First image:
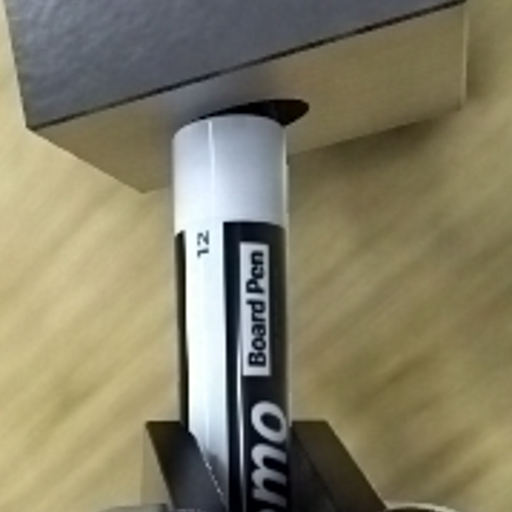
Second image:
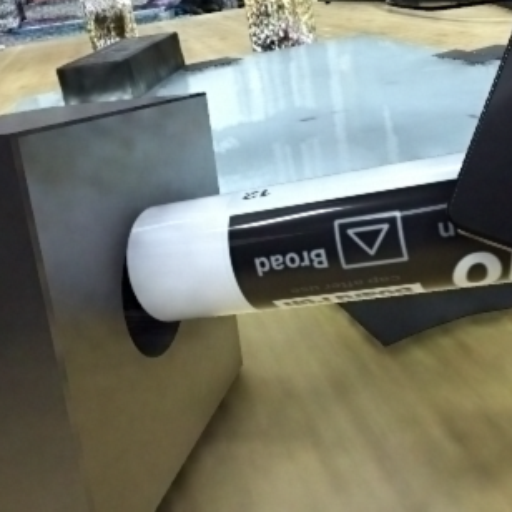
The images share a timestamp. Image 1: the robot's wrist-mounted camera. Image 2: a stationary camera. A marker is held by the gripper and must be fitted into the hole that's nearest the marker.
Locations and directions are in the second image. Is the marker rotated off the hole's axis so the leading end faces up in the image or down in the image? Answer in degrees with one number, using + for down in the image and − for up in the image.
5
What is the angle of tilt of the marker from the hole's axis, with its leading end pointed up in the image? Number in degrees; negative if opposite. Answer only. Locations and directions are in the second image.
-5
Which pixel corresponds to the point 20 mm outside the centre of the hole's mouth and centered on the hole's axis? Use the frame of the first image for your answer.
(261, 241)
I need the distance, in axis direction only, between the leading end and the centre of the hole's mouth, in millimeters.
2
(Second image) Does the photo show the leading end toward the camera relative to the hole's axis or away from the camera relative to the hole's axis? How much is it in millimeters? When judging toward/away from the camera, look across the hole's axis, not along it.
3 mm toward
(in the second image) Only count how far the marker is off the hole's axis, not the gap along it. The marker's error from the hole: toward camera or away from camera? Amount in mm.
Toward camera, 3 mm.
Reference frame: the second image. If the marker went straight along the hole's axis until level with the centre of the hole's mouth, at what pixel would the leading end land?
(147, 264)
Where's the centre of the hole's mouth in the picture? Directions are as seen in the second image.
(156, 286)
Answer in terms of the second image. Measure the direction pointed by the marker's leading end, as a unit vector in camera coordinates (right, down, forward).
[-0.91, 0.15, 0.38]
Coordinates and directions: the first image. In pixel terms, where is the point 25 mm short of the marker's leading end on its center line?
(231, 283)
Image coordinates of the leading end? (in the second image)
(161, 263)
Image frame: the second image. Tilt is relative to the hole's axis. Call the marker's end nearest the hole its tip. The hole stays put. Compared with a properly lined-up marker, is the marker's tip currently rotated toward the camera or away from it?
The tip is rotated 10° away from the camera.
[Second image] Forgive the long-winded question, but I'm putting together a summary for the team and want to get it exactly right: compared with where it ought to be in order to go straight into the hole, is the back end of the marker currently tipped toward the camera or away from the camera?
Toward
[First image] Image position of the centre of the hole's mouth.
(240, 123)
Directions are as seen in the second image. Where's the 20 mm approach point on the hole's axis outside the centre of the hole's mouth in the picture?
(275, 283)
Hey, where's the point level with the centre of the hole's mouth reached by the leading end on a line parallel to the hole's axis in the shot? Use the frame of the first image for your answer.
(225, 120)
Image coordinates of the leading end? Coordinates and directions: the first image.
(228, 134)
